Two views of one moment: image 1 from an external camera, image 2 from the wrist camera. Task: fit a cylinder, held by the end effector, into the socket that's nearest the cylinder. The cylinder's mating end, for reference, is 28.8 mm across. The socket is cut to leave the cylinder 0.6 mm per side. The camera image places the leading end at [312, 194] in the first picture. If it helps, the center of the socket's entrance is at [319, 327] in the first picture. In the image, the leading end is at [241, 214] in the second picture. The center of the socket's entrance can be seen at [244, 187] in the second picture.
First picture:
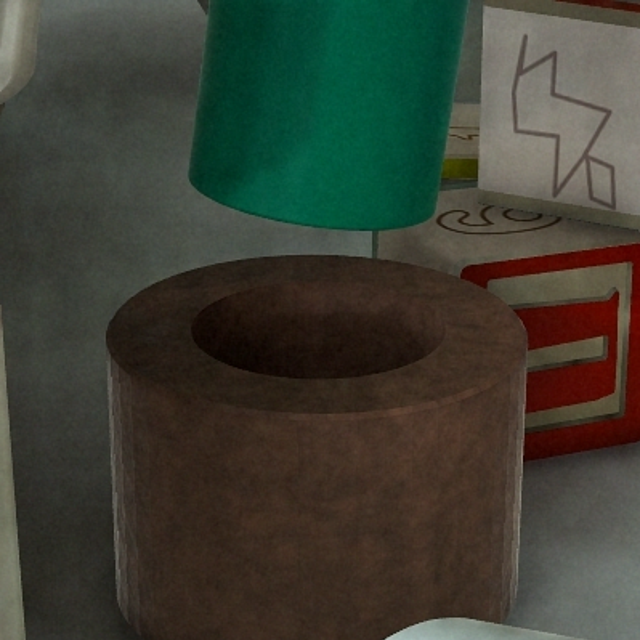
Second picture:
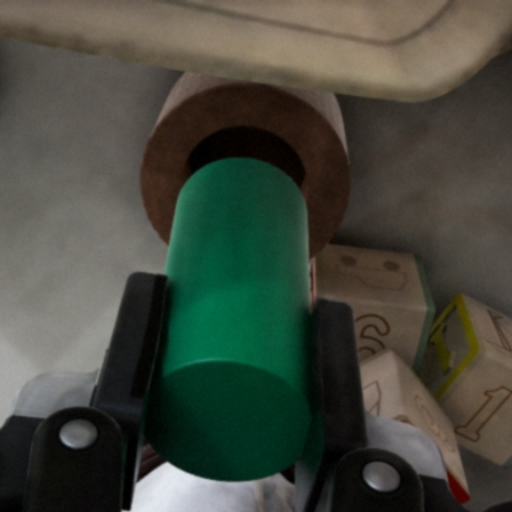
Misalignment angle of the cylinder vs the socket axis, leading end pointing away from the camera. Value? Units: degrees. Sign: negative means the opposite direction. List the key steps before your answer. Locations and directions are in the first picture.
If it were straight, the cylinder would be seen about 71° from end-on
It's seen about 75° from end-on
Its back end leans 75 - 71 = 4° away from the camera, so its leading end points toward the camera
So: -4

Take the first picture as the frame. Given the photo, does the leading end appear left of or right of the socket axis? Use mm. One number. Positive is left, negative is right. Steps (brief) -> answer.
Leading end at [312, 194], socket at [319, 327]
Gap along the axis ≈ 16.5 mm
Pushed straight in, it lands at [312, 328]
Its miss has a component of 6.7 px left
Scale that way ≈ 8.57 px/mm
Offset = 6.7 / 8.57 = 0.8 mm
So: 0.8

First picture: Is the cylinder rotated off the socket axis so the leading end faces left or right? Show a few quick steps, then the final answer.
Leading end at [312, 194]
20 mm back along its center line: [335, 22]
If it were straight, that would be at [312, 23]
The difference has a component of 23.1 px right
At about 9.07 px/mm, that's 23.1 / 9.07 = 2.5 mm
Its back end leans asin(2.5 / 20) = 7° that way, so its leading end points left
So: left
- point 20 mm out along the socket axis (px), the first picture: [319, 165]
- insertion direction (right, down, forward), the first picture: [-0.06, 0.90, 0.43]
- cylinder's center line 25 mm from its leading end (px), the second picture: [235, 286]
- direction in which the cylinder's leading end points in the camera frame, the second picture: [0.07, -0.61, 0.79]
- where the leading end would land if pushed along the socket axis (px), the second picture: [245, 185]

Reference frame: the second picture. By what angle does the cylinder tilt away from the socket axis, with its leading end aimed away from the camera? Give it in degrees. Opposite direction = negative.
-8

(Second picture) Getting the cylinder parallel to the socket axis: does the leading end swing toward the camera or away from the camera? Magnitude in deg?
8 deg away
